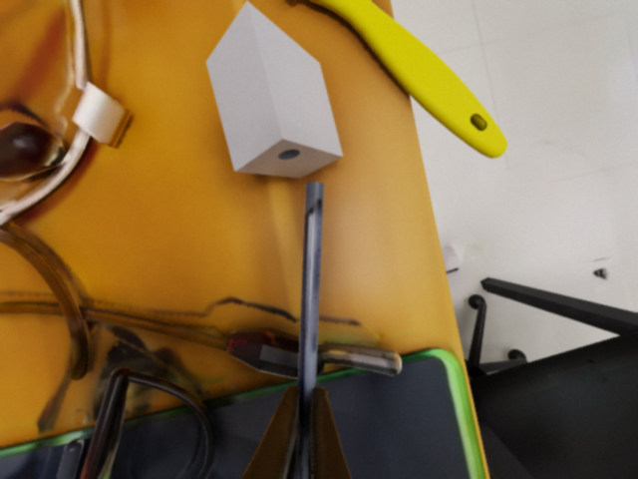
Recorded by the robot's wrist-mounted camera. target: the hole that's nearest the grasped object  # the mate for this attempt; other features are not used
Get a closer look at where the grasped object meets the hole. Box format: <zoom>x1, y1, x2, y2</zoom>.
<zoom>220, 110, 370, 260</zoom>
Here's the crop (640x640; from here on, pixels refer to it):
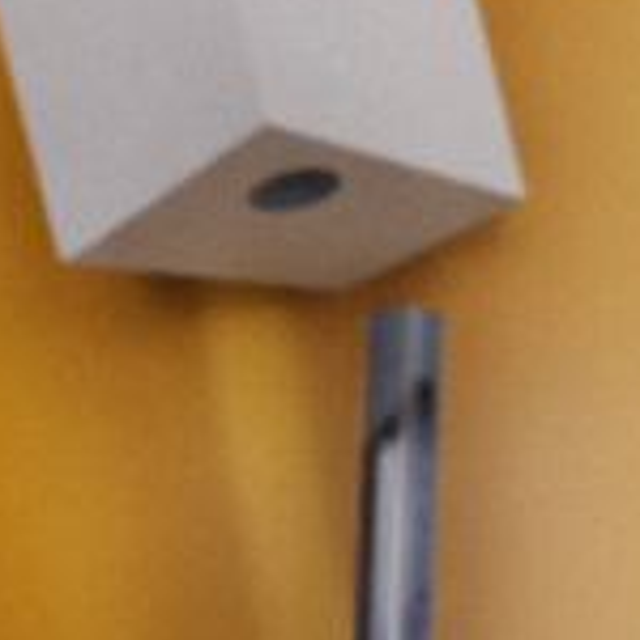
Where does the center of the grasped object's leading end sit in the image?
(404, 315)
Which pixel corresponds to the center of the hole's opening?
(294, 191)
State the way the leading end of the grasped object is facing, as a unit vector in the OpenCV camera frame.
[0.04, -1.00, -0.02]
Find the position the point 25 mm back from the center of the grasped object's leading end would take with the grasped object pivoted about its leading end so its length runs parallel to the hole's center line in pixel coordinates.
(473, 584)
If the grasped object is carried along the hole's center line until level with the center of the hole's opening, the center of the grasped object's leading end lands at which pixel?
(367, 172)
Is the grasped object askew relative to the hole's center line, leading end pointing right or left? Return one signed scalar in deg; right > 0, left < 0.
17
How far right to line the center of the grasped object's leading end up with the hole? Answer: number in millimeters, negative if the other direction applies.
-7
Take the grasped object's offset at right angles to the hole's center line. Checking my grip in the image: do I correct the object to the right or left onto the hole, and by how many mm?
Left, 7 mm
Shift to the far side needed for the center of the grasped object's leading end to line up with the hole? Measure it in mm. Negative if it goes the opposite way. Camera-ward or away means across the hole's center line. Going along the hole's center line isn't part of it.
0
